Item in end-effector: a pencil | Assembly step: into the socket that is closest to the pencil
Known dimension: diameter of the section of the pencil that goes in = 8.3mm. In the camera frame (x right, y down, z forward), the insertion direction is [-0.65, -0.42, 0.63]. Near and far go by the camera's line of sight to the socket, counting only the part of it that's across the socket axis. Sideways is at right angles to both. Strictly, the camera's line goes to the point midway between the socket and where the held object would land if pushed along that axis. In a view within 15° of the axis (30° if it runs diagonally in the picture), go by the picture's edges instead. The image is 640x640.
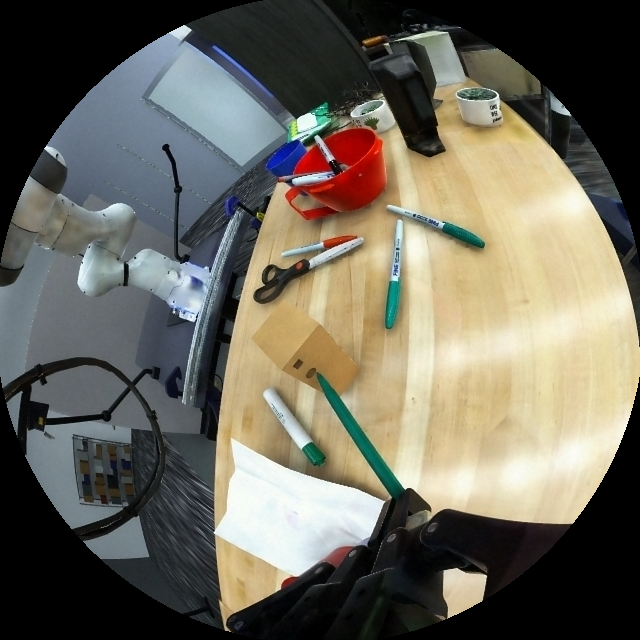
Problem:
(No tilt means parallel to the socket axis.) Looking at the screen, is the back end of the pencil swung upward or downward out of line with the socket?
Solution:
downward
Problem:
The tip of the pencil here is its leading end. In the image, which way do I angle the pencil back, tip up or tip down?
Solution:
Tip down
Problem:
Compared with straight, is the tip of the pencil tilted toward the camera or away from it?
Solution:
The tip is tilted 6.9° away from the camera.
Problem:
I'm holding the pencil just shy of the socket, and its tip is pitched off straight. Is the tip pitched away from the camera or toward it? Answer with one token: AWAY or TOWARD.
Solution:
AWAY
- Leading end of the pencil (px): [316, 371]
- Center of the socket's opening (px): [311, 373]
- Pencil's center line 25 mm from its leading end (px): [331, 395]
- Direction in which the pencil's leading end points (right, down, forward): [-0.43, -0.51, 0.74]
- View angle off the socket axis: 57.3°
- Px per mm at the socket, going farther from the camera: 0.7
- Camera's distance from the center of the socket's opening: 17.5 cm
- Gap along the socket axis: 2.8 mm
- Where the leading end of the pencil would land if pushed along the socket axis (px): [314, 370]
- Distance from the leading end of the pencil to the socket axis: 3.5 mm
